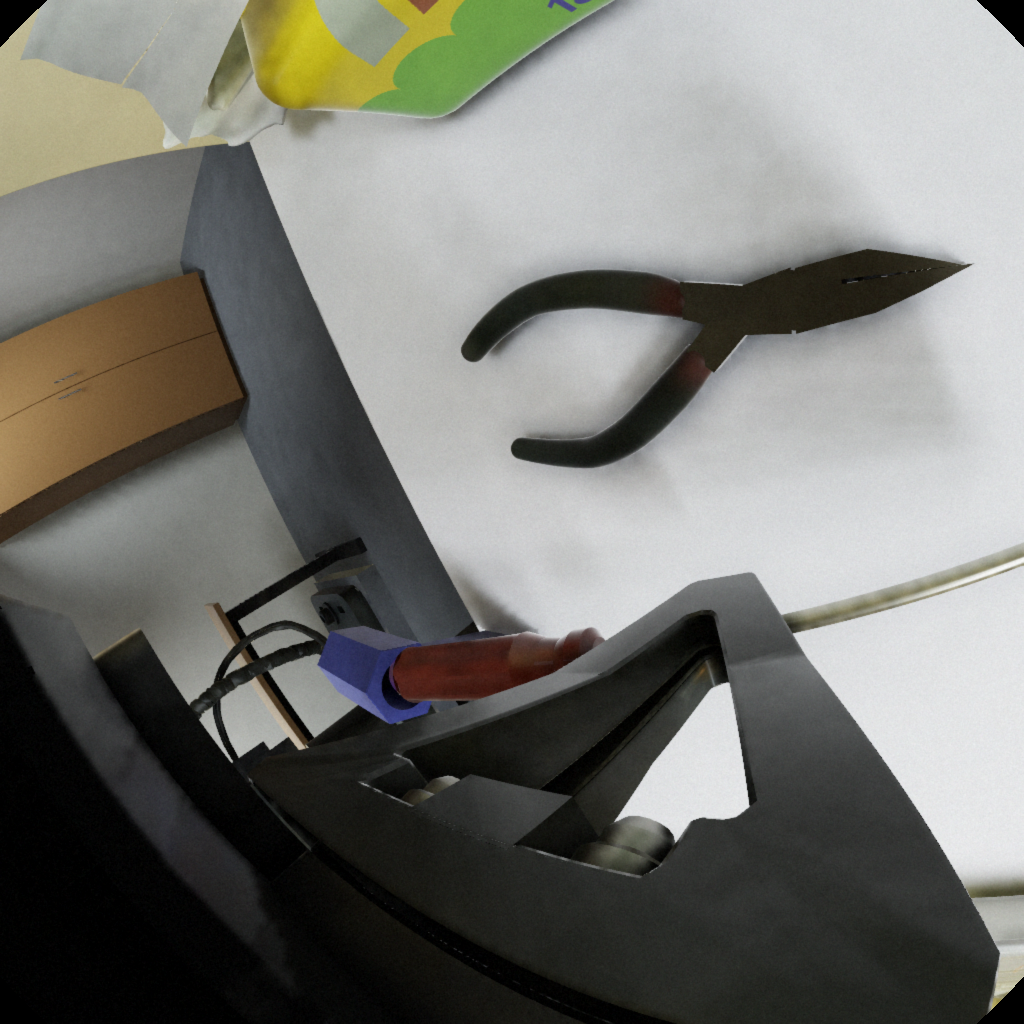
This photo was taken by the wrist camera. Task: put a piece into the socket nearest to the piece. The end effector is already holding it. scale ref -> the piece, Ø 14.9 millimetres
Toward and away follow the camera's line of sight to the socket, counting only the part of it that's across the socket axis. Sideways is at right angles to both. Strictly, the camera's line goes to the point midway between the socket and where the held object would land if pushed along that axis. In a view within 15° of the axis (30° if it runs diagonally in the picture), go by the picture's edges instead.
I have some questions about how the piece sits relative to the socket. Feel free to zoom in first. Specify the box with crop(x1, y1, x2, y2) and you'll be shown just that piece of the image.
crop(240, 560, 560, 880)
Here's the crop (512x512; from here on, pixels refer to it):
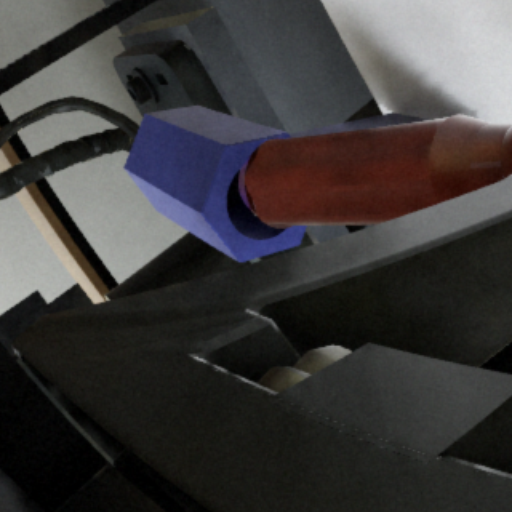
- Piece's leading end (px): (258, 184)
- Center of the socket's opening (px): (265, 198)
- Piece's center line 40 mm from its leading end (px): (446, 171)
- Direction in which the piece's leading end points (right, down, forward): [-0.78, 0.27, 0.56]
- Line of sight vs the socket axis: 34 deg
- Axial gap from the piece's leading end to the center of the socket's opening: 0.011 m
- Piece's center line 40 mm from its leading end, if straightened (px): (417, 245)
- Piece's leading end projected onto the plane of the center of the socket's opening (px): (227, 171)
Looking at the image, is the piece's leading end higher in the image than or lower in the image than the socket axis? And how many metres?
Higher, 0.002 m
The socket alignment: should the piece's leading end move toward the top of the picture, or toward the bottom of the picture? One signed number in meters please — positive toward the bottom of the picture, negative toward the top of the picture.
0.002
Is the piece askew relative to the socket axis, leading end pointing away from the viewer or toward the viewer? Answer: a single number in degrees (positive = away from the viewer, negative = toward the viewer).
-3
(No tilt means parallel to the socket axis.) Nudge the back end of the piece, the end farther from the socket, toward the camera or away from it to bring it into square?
Toward the camera
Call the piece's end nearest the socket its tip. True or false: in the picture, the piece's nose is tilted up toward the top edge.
False
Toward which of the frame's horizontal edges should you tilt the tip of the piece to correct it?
Toward the top edge
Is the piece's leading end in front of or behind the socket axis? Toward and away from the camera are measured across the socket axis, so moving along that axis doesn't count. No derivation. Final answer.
In front
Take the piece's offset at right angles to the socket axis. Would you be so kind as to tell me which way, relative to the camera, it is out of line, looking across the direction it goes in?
Toward the camera
